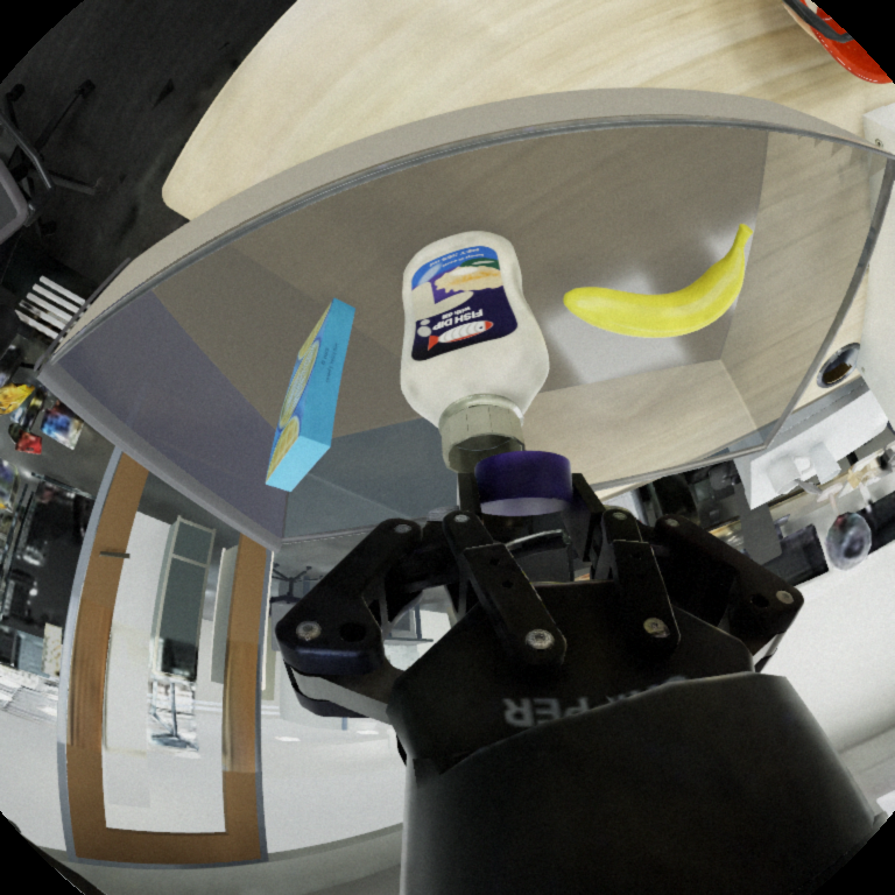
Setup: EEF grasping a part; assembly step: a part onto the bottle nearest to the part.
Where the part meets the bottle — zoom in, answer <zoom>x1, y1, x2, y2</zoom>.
<zoom>370, 340, 650, 620</zoom>
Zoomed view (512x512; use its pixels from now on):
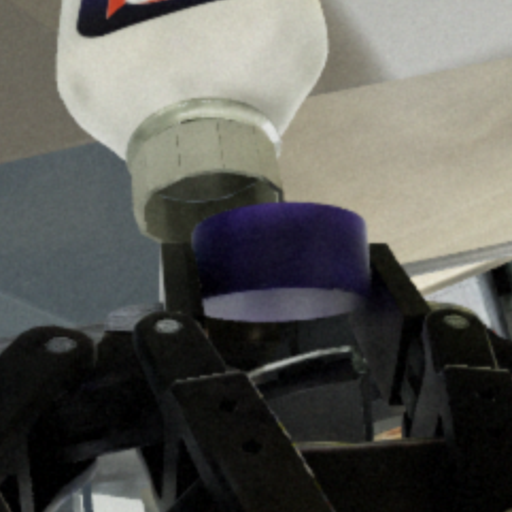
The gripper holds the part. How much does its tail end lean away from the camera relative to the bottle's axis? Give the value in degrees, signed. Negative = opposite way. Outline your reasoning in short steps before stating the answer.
Leading end at (278, 230)
10 mm back along its center line: (279, 273)
If it were straight, that would be at (284, 269)
The difference has a component of 4.6 px further from the camera
At about 2.0 px/mm, that's 4.6 / 2.0 = 2.3 mm
Its tail end leans asin(2.3 / 10) = 13° that way, so its leading end points nearer to the camera
Final answer: +13
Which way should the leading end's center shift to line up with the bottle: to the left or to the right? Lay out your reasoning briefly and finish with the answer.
Leading end at (278, 230), bottle at (210, 213)
Gap along the axis ≈ 8.7 mm
Pushed straight on, it lands at (272, 198)
Its miss has a component of 63.1 px to the right
Scale that way ≈ 4.23 px/mm
Offset = 63.1 / 4.23 = 14.9 mm
Final answer: left
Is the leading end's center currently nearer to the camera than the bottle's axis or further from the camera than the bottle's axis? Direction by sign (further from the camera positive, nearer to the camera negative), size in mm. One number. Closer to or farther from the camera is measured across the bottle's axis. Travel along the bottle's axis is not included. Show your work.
Leading end at (278, 230), bottle at (210, 213)
Gap along the axis ≈ 8.7 mm
Pushed straight on, it lands at (272, 198)
Its miss has a component of 5.2 px nearer to the camera
Scale that way ≈ 2.24 px/mm
Offset = 5.2 / 2.24 = 2.3 mm
Final answer: -2.3
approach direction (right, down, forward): [-0.06, -0.83, 0.55]
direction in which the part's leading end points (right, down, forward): [0.01, -0.94, 0.33]
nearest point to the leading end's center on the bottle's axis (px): (214, 245)
